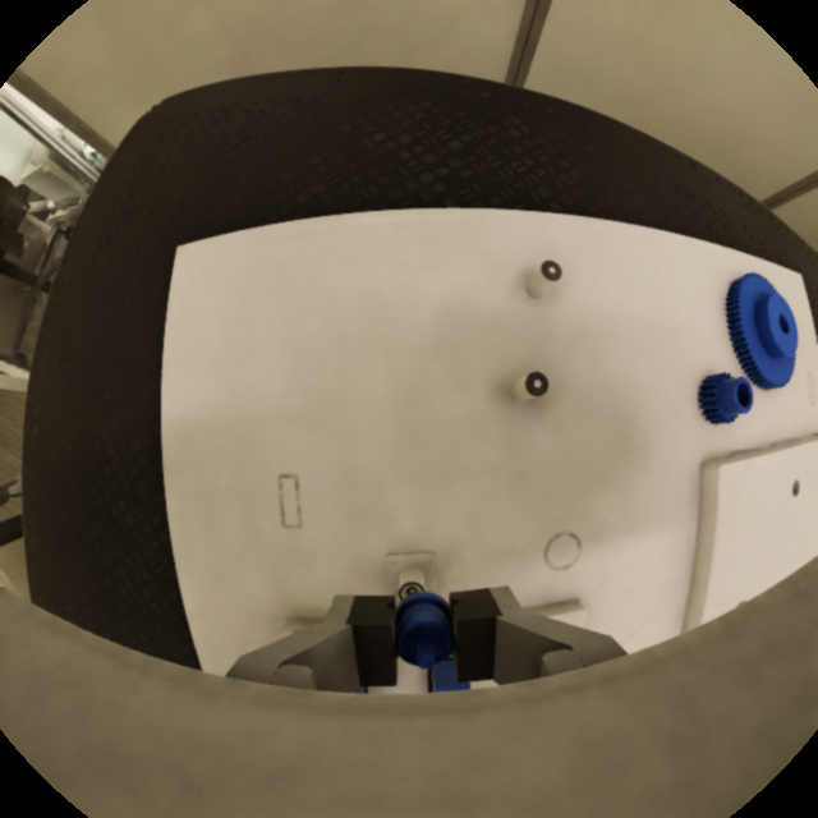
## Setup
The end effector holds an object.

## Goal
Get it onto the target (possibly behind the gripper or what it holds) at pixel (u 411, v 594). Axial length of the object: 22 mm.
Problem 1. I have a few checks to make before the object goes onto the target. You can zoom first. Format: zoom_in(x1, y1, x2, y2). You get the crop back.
zoom_in(360, 510, 510, 660)
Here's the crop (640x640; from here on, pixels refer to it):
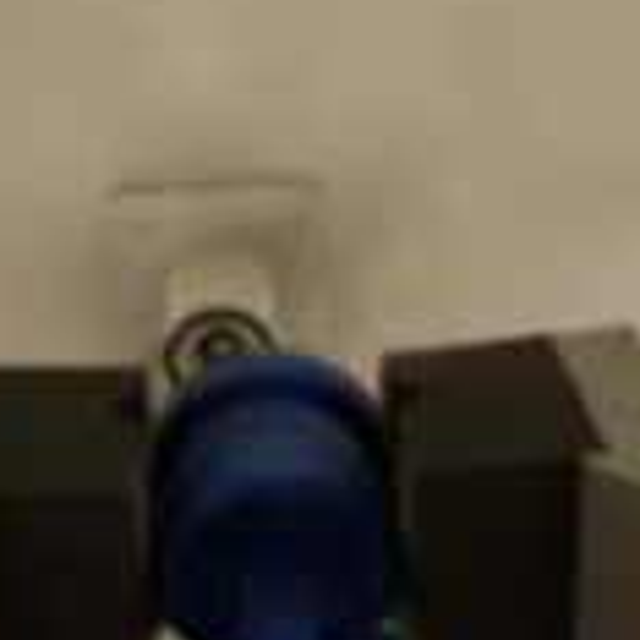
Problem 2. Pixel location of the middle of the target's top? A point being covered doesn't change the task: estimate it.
(220, 360)
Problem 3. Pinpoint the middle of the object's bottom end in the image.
(268, 449)
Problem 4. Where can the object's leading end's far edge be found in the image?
(270, 545)
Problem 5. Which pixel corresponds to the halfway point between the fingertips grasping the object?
(268, 448)
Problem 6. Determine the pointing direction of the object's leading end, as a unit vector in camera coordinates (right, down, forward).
[0.01, 0.06, 1.00]
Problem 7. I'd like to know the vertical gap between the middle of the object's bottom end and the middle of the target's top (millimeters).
20.2 mm
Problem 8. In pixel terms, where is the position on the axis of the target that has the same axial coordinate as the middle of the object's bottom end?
(220, 495)
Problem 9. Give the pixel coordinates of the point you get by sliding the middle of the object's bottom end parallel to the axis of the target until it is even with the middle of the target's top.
(260, 320)
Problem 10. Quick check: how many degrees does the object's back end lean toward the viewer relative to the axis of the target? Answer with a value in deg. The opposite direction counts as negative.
0
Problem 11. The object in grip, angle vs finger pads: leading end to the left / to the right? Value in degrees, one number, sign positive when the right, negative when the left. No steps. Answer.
0
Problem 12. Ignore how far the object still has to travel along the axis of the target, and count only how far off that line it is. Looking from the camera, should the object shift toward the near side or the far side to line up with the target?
Far side
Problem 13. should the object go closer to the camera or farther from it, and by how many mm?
farther from the camera, 3.3 mm
